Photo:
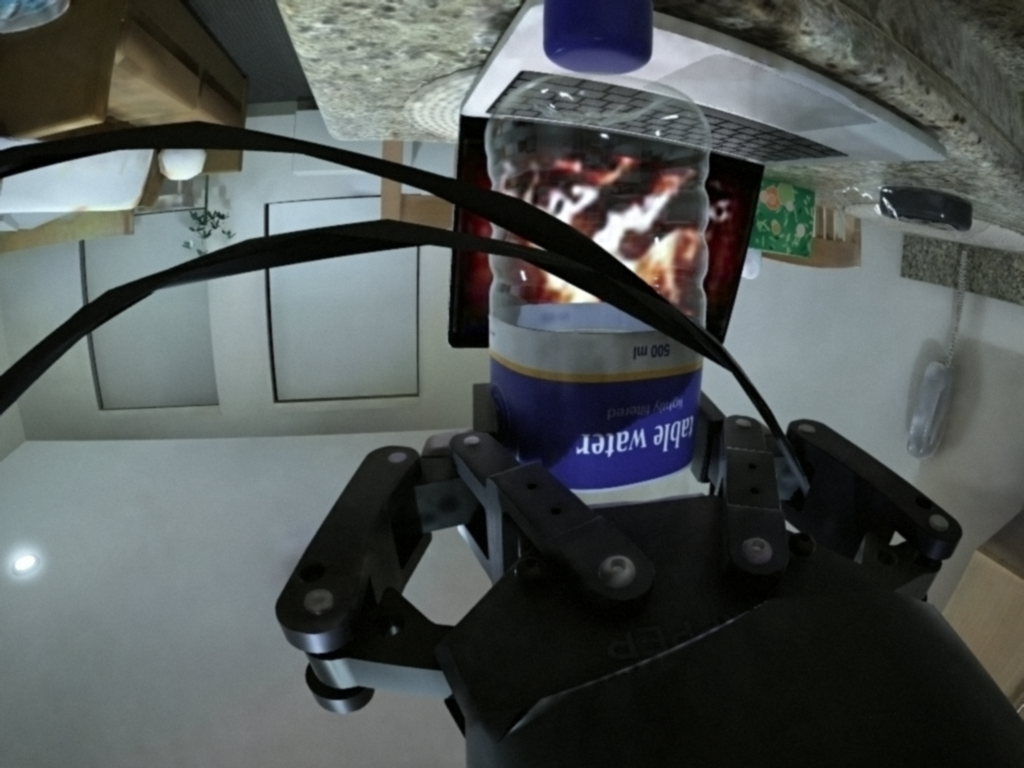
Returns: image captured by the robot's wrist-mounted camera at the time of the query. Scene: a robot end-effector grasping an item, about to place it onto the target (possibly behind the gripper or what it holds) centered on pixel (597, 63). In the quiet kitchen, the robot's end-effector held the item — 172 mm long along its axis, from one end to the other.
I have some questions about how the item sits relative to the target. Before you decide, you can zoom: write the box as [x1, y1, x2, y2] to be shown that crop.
[380, 0, 810, 430]
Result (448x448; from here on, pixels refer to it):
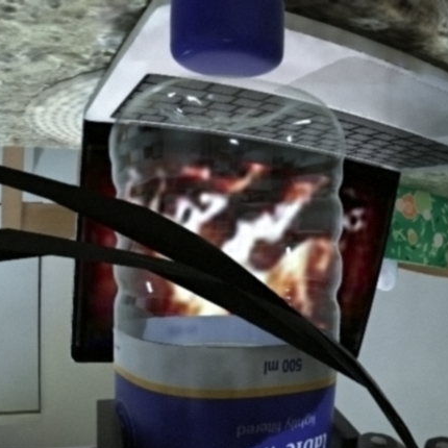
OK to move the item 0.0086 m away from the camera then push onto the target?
No. That move goes the wrong way. Swing the item's back end 3 degrees left, pivoting on its leading end. Shift the item 0.0086 m towards the camera. Then push it straight on.
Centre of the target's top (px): (226, 65)
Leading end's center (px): (223, 101)
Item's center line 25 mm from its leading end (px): (224, 184)
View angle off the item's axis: 73 degrees
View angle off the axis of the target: 70 degrees
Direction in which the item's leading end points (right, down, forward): [-0.01, -0.96, -0.28]
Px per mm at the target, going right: 3.7
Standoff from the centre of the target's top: 0.0081 m
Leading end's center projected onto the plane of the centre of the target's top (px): (224, 75)
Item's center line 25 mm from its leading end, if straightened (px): (219, 184)
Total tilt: 3 degrees
